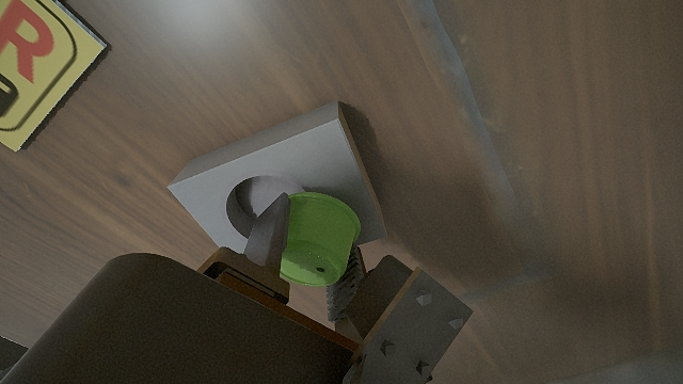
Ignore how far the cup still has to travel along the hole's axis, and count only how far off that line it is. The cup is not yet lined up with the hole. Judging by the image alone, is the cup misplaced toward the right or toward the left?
Toward the right
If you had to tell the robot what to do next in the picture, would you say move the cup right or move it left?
I'd say move it left.
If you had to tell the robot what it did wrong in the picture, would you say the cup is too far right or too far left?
I'd say it's too far right.
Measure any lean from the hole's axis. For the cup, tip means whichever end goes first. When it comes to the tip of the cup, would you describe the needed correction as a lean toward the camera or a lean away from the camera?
Away
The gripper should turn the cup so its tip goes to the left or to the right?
So the tip goes to the left.
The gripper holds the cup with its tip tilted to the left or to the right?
The tip is tilted to the right.
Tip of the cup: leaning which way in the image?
Right
